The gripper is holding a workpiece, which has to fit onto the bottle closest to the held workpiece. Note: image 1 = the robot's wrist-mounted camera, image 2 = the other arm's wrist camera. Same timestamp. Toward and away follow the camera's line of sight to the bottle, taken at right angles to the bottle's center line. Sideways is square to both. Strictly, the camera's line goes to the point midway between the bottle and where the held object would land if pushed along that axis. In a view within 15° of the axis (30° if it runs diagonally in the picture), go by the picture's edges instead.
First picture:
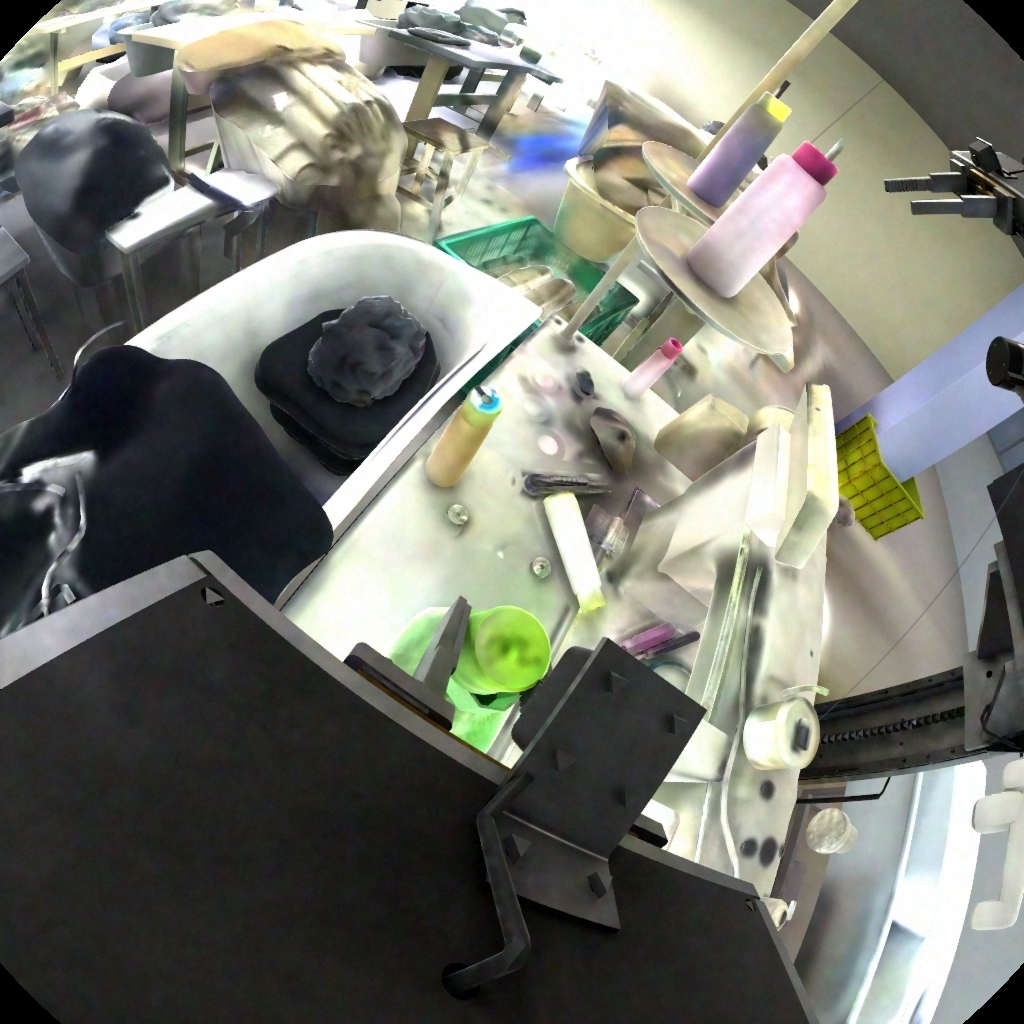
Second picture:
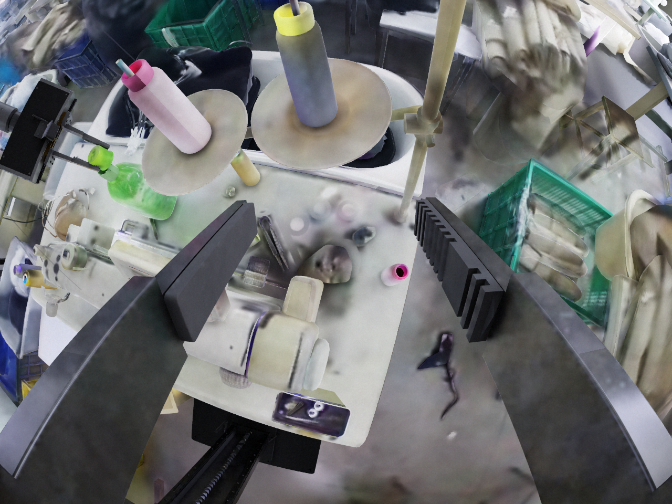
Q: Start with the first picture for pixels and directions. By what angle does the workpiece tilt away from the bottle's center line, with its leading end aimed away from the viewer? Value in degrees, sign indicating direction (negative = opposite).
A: 1
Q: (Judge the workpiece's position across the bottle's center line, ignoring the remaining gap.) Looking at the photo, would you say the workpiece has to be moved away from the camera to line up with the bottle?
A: Yes
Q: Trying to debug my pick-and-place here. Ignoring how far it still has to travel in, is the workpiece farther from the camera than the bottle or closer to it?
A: Closer
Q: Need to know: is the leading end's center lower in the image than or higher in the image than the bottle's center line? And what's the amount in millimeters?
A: higher, 13 mm
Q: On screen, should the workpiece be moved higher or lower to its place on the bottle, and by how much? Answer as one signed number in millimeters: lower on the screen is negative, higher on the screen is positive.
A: -13 mm
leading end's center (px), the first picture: (481, 652)
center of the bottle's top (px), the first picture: (496, 678)
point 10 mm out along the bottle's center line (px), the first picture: (505, 675)
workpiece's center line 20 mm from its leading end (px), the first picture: (499, 646)
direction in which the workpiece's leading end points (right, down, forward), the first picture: [-0.40, 0.39, 0.83]
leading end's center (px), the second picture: (106, 160)
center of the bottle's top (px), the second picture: (103, 167)
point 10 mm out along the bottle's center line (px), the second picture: (99, 165)
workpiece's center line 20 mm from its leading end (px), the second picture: (99, 156)
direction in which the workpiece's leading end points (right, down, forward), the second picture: [0.04, 0.16, 0.99]
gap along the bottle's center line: 3 mm
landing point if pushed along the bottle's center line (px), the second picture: (107, 161)
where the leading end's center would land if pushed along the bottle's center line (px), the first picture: (479, 653)
